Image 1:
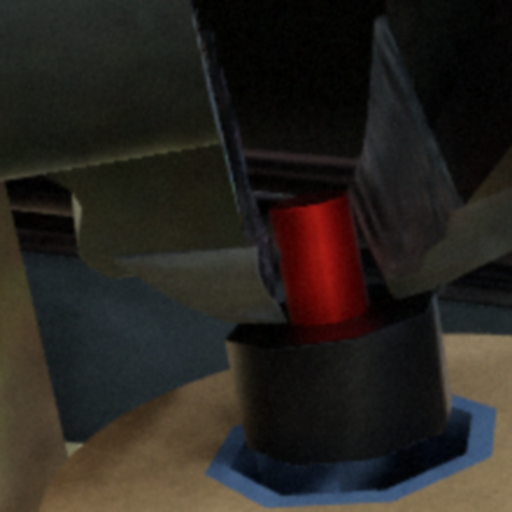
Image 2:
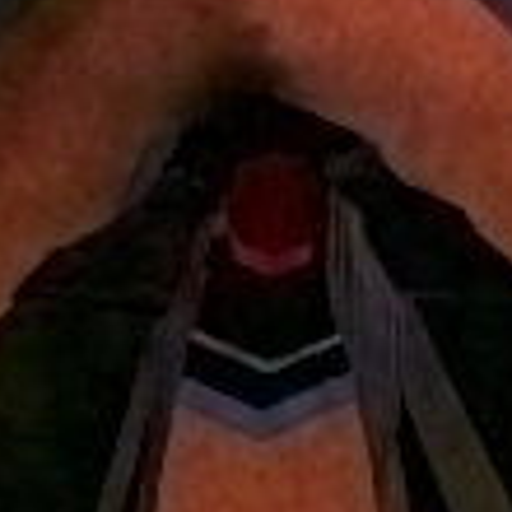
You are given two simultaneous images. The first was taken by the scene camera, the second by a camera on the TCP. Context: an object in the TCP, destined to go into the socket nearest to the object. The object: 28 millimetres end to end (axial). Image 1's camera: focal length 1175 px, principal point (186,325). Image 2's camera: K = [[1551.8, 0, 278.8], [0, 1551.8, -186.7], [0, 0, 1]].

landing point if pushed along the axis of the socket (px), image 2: (267,245)
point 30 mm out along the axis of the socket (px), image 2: (273,235)
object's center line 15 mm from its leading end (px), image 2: (271,224)
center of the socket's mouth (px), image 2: (262,260)
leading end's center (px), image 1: (350,425)
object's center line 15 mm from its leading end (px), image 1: (328,308)
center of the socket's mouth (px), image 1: (351,440)
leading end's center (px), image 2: (268,244)
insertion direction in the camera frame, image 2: [-0.04, 0.35, 0.94]
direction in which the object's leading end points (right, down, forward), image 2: [-0.03, 0.39, 0.92]
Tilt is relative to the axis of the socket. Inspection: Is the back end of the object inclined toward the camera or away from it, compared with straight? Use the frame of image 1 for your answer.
The back end is inclined 2.4° away from the camera.
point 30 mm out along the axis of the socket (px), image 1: (310,200)
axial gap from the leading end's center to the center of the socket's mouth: 1.3 mm
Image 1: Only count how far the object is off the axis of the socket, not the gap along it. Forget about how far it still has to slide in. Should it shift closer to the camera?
Yes
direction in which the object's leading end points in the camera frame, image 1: [0.21, 0.95, 0.23]
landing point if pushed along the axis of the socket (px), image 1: (352,435)
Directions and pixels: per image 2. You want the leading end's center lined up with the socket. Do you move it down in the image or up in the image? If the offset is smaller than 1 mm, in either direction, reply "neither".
down
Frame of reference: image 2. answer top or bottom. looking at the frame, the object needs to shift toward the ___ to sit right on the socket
bottom
